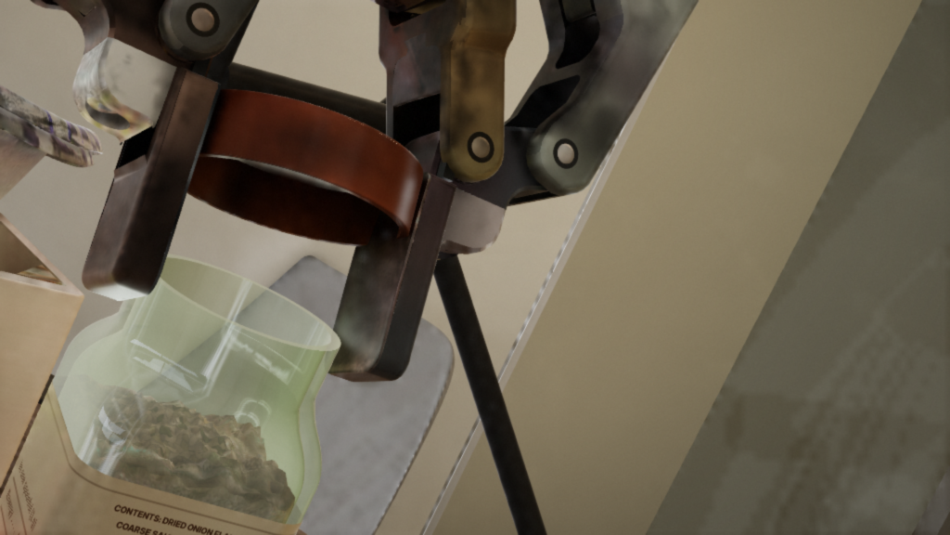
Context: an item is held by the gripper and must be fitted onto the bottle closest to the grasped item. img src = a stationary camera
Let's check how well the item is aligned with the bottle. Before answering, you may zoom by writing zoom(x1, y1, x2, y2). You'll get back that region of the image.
zoom(30, 40, 470, 480)
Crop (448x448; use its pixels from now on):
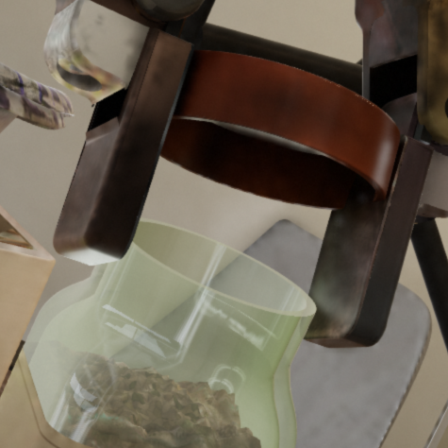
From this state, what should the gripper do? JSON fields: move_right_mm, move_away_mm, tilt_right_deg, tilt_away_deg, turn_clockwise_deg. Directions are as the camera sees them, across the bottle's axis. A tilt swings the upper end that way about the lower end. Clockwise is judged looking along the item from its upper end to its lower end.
{"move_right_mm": 0.4, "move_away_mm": -0.3, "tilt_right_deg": 8, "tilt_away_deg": -23, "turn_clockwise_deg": 0}
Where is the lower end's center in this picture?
[259, 166]
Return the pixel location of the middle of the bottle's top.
[217, 265]
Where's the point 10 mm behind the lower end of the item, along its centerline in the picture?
[275, 113]
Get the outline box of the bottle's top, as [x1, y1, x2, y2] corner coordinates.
[115, 216, 316, 316]
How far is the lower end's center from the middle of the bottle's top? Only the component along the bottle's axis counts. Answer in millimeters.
19.2 mm
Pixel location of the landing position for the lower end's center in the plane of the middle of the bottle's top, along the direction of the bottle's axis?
[214, 264]
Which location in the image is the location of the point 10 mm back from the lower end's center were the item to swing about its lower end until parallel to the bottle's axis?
[283, 114]
